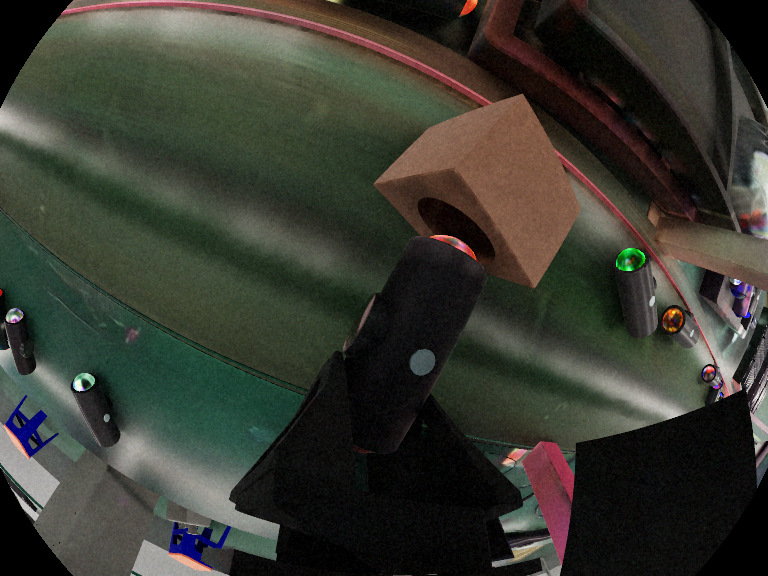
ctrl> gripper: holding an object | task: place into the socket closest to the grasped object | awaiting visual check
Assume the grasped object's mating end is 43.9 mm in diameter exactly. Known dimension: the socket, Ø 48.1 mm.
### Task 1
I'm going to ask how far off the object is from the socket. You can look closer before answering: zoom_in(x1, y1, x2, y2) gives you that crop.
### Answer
zoom_in(180, 140, 580, 540)
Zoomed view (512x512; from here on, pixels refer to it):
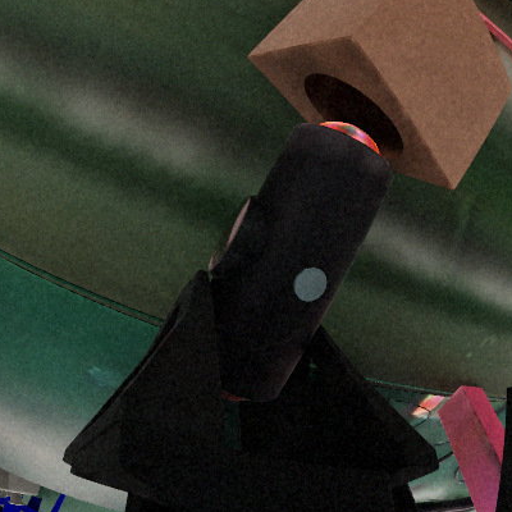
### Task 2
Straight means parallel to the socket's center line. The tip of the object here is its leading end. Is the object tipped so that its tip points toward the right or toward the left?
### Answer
Its tip points toward the left.
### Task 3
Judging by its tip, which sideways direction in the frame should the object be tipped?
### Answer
Right
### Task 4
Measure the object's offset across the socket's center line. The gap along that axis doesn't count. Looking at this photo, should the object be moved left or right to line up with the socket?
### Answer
It should be moved left.
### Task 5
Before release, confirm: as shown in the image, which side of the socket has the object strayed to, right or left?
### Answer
Right
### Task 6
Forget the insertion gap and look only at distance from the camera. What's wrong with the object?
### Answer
Too far from the camera.
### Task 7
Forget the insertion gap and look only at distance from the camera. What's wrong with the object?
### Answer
Too far from the camera.
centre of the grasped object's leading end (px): [354, 130]
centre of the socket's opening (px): [352, 118]
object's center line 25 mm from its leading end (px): [327, 185]
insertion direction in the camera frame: [0.64, -0.77, 0.07]
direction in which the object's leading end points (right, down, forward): [0.47, -0.88, 0.10]
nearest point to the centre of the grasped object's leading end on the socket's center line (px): [348, 122]
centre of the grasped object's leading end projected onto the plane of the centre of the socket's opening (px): [357, 126]
